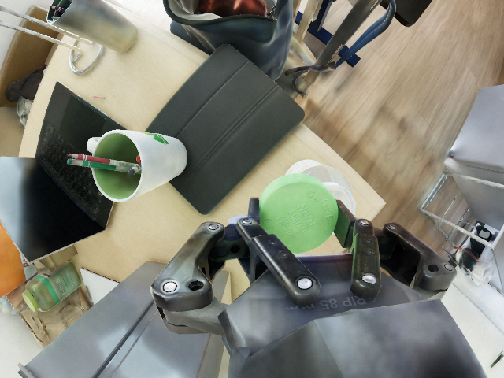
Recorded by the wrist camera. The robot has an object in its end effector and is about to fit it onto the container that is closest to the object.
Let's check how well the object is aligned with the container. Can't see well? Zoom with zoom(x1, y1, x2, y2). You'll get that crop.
zoom(190, 60, 410, 280)
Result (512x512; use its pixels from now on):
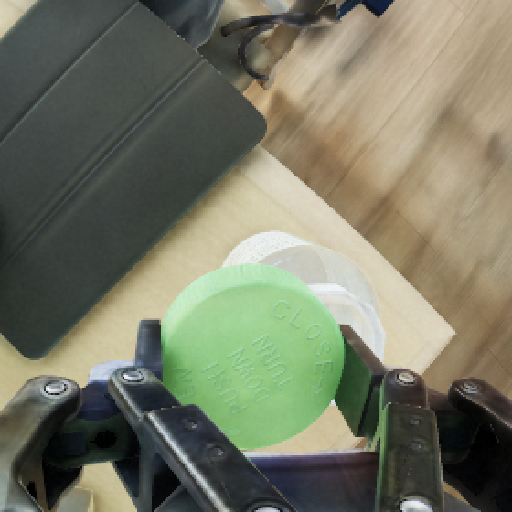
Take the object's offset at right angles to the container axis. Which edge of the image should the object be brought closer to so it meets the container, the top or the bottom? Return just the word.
bottom
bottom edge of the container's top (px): (322, 408)
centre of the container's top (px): (328, 350)
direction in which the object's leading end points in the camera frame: [0.03, -0.35, 0.93]
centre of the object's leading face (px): (244, 347)
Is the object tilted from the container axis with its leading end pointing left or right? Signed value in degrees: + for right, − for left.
-3
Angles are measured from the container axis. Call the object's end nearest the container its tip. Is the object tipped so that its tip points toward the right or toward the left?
Its tip points toward the left.
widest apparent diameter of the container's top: 124 px
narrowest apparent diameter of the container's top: 110 px
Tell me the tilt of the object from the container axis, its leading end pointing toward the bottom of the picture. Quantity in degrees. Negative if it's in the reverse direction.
-9
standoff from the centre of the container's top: 38 mm
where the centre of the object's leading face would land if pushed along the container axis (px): (235, 320)
